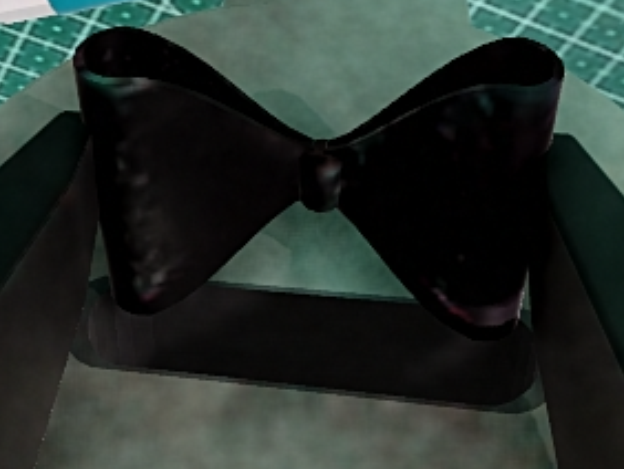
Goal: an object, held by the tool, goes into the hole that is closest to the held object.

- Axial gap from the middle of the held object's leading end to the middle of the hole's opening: 1 mm
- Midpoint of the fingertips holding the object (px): (327, 144)
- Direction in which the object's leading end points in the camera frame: [-0.01, 0.86, 0.51]
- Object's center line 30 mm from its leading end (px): (317, 86)
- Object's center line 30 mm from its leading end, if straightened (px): (316, 133)
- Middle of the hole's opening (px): (312, 341)
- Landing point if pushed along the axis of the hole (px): (312, 309)
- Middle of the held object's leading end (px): (312, 303)
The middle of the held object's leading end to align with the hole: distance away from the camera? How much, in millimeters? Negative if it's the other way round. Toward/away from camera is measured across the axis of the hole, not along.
-4
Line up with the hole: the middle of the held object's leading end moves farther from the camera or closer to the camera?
Closer
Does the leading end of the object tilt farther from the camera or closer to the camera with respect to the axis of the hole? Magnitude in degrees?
Closer, 12.2 deg
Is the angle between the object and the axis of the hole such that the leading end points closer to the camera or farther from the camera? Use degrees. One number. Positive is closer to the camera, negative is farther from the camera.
12.2
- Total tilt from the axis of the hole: 12.2 deg
